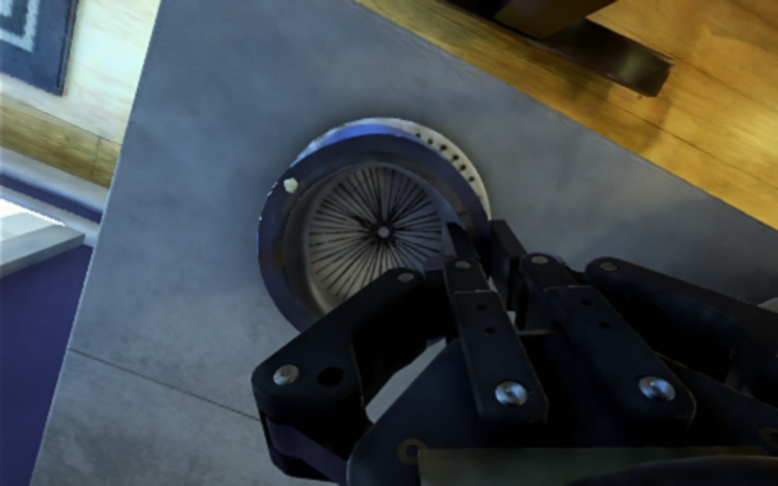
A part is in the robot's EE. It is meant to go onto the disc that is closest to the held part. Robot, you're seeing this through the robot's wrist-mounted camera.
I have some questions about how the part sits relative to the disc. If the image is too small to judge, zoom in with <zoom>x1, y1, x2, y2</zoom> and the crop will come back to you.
<zoom>150, 20, 560, 430</zoom>
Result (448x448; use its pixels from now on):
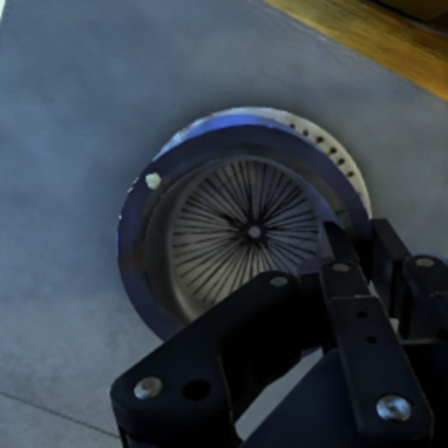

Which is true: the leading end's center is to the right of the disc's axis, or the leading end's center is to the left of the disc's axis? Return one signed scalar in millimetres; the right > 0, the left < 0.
-2.9

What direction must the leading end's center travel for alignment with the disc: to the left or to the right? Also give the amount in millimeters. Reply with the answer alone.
2.9 mm right

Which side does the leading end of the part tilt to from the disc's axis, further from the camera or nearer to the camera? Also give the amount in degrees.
2° nearer
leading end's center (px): (246, 235)
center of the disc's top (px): (253, 231)
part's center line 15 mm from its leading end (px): (244, 248)
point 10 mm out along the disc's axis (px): (252, 238)
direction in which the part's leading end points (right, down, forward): [0.02, -0.34, 0.94]
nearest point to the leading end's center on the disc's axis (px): (252, 237)
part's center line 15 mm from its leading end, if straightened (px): (244, 246)
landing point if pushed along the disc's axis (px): (246, 230)
